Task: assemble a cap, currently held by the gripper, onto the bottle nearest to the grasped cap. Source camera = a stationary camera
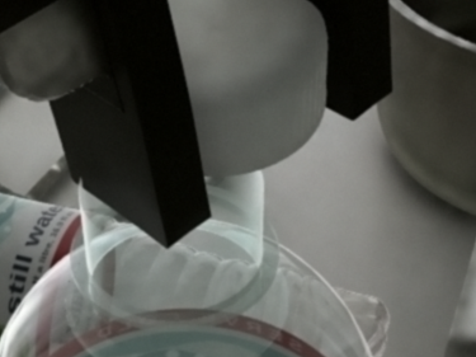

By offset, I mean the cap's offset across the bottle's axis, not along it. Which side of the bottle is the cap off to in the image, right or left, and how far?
Right, 6 mm
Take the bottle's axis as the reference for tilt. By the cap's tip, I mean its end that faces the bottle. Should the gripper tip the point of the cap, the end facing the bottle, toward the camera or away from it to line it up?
Toward the camera
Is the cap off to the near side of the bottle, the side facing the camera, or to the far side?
far
